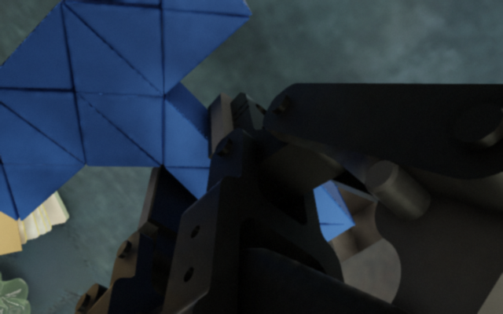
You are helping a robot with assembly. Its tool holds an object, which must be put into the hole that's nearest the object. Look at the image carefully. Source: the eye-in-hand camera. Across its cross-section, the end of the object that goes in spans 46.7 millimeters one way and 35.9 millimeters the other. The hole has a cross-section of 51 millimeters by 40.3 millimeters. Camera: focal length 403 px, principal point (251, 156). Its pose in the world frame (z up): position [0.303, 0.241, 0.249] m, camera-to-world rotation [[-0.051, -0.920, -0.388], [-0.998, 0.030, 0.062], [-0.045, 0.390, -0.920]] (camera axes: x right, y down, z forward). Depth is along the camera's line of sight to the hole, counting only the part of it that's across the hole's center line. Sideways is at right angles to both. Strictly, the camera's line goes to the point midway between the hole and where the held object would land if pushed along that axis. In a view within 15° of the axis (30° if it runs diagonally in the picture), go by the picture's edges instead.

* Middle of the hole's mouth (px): (359, 204)
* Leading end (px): (308, 208)
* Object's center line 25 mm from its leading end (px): (273, 174)
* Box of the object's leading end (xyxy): [270, 157, 358, 269]
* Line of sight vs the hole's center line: 46 deg
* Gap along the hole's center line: 3.4 cm
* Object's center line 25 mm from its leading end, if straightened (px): (272, 176)
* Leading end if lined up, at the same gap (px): (320, 165)
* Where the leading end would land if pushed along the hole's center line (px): (350, 245)
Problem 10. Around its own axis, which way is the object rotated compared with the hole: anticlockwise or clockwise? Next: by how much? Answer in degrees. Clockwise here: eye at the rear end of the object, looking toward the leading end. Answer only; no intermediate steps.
3 deg anticlockwise
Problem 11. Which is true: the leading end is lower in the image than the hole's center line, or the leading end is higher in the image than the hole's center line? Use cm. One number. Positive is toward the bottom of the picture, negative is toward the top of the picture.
1.7
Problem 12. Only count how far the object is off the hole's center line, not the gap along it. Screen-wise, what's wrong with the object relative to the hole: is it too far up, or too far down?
It's too far down on the screen.
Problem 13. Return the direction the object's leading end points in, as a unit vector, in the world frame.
[-0.77, -0.59, -0.24]
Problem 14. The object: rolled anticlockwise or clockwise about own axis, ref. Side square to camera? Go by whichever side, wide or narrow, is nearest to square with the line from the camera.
Clockwise
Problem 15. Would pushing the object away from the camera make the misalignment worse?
No
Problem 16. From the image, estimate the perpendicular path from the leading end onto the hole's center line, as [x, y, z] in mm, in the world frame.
[11.6, -6.9, -18.5]
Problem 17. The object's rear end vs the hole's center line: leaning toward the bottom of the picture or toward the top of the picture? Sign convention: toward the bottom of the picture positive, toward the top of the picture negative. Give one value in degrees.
-2
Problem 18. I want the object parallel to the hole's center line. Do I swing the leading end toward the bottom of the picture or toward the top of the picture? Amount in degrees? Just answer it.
2 deg up
